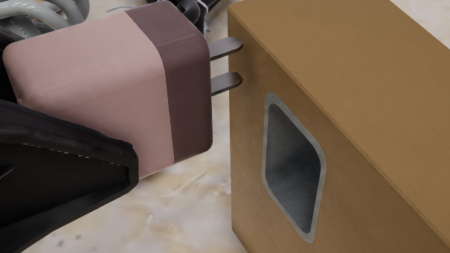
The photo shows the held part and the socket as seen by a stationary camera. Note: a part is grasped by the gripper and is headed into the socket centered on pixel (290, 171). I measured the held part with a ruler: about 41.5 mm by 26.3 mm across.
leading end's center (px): (240, 59)
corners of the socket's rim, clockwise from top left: (269, 95), (323, 157), (308, 240), (264, 182)
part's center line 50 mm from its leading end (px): (77, 117)
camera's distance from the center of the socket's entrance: 17.9 cm
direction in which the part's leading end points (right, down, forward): [0.83, -0.37, 0.41]
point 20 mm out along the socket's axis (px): (233, 198)
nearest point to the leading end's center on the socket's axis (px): (284, 174)
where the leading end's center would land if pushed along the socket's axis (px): (245, 57)
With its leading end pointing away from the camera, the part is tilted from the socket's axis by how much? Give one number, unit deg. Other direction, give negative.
+3
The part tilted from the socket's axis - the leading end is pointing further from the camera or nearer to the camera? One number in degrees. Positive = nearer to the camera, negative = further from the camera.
-3
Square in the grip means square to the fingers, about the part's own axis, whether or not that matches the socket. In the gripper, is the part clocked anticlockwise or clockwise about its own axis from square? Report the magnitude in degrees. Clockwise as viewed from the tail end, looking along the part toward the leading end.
anticlockwise, 5°
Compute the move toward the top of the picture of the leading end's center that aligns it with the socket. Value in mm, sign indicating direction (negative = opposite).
-37.0
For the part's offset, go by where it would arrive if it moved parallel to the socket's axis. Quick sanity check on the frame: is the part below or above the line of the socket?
Above
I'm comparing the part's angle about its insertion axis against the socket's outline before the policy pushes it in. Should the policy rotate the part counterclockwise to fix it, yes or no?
No.
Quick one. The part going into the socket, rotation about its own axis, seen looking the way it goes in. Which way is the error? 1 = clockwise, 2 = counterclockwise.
2
